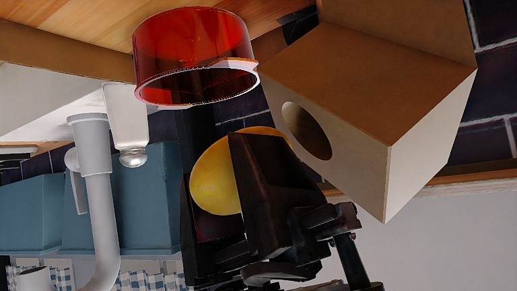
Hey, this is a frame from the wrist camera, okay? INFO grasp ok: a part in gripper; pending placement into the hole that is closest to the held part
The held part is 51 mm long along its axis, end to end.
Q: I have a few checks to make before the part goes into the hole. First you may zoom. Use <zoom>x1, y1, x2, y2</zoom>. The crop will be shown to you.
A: <zoom>130, 30, 370, 270</zoom>
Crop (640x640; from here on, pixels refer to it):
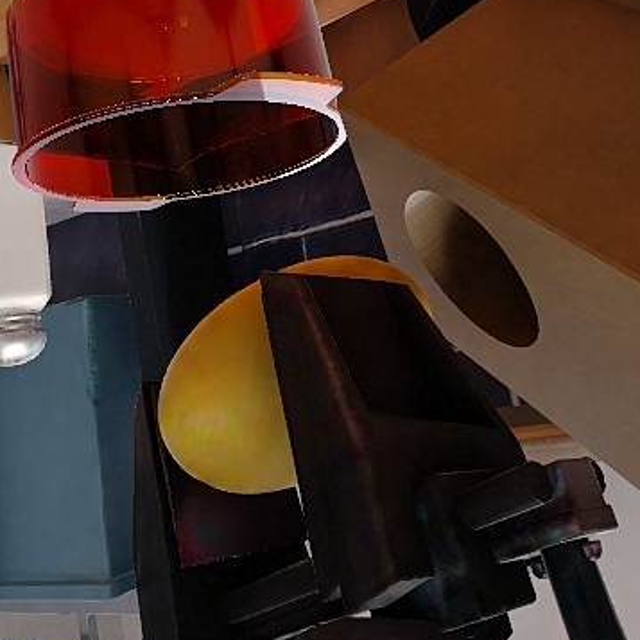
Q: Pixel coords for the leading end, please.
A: (417, 293)
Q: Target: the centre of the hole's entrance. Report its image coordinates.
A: (468, 271)
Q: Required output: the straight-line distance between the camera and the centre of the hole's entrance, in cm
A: 14.7 cm
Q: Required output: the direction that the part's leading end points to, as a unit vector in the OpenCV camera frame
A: [0.81, -0.51, 0.29]
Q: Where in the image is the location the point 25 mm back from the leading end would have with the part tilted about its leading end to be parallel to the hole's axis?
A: (310, 379)
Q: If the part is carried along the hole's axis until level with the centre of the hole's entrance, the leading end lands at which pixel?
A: (458, 260)
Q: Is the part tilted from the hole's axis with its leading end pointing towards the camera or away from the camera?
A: Away
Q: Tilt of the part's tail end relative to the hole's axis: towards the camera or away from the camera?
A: Towards
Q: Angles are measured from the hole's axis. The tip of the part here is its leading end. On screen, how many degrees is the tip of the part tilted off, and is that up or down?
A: 5°, down
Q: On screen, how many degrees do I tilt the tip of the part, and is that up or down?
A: 5°, up
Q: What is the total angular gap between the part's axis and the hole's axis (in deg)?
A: 6 deg
